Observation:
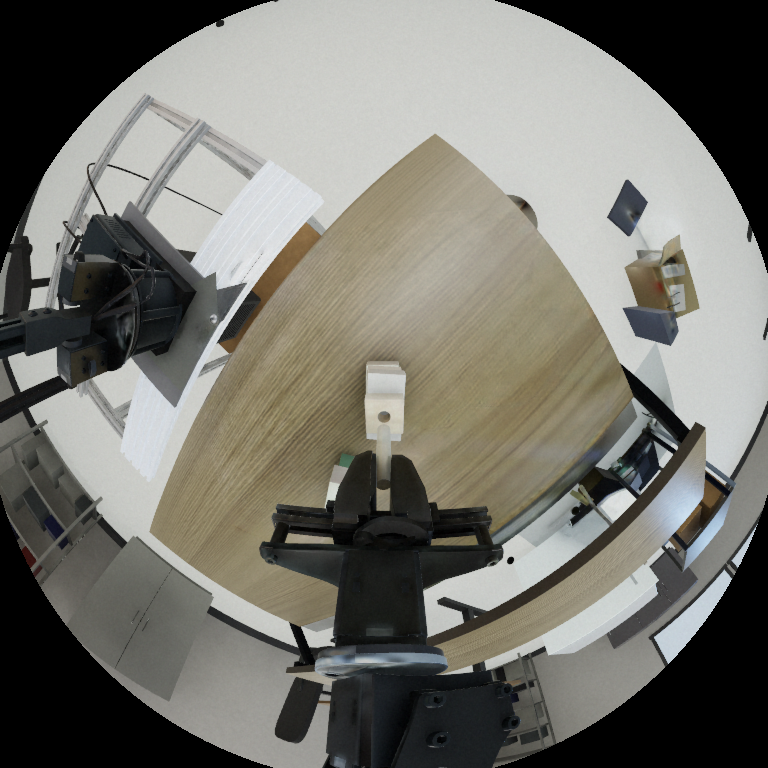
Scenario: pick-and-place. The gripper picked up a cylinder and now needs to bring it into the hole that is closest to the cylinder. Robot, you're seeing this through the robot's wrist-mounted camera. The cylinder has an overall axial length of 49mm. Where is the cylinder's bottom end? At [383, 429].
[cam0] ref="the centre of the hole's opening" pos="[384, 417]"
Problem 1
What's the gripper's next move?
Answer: Tilt the cylinder's back end 9.6° towards the camera, pivoting on its leading end. Move the cylinder 4.9 mm away from the camera. Then push it straight in.

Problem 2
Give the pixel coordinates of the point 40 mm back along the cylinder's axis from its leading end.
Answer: [383, 472]

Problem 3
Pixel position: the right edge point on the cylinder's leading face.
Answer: [390, 429]

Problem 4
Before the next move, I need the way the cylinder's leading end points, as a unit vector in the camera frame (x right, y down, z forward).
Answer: [0.00, -0.46, 0.89]

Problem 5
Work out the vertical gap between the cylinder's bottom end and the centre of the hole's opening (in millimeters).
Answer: 30.7 mm

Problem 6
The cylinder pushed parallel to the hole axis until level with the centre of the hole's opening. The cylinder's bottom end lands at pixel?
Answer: [384, 411]

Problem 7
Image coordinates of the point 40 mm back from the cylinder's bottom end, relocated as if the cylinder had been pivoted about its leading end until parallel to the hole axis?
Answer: [383, 463]
